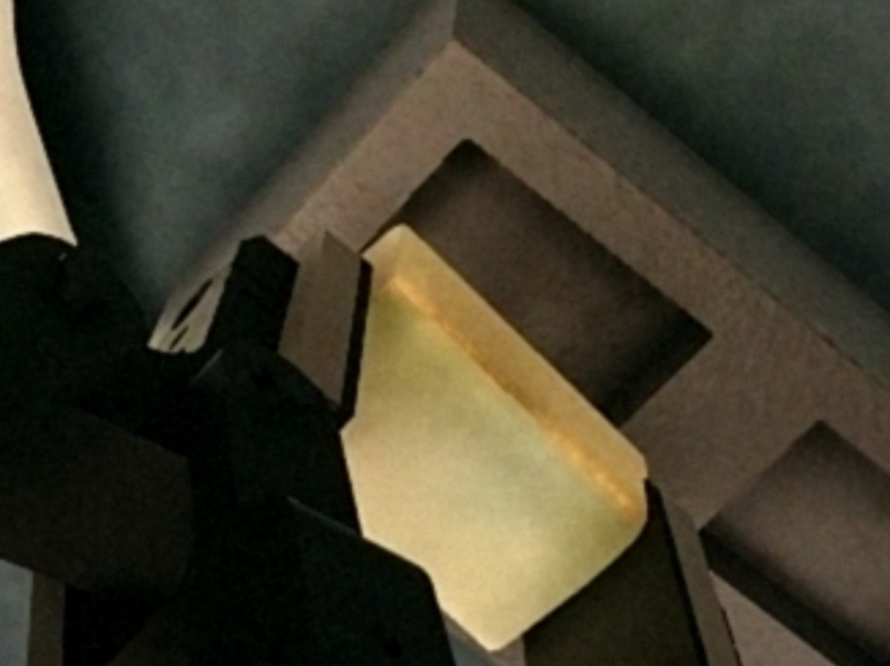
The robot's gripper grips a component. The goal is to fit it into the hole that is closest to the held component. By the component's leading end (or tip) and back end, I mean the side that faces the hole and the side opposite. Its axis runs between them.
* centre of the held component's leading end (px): (450, 398)
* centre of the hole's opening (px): (523, 309)
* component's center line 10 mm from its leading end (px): (445, 446)
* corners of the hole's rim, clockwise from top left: (466, 135), (715, 335), (576, 469), (329, 282)
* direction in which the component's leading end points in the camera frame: [0.02, -0.30, 0.95]
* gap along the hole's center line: 22.5 mm
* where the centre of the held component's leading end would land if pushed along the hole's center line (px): (458, 305)
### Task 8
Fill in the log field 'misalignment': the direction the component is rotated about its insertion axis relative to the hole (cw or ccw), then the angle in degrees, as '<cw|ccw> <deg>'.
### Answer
cw 6
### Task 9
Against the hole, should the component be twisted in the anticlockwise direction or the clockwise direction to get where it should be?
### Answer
anticlockwise
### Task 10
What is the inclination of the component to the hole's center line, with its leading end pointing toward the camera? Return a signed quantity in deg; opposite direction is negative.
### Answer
-1
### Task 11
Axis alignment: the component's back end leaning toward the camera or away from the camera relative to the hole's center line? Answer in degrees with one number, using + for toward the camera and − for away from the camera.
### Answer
+1
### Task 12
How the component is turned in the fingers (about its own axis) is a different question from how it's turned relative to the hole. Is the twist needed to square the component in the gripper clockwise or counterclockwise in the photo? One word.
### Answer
counterclockwise
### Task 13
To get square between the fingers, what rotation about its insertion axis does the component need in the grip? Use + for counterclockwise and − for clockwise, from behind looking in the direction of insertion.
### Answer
6°
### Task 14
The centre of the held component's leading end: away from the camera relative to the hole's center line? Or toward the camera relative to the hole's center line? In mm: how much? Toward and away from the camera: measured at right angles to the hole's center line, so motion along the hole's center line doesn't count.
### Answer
toward, 0.1 mm
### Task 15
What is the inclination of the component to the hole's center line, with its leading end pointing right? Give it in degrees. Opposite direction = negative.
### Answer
0
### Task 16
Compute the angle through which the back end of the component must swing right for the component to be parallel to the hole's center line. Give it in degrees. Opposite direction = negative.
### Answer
0
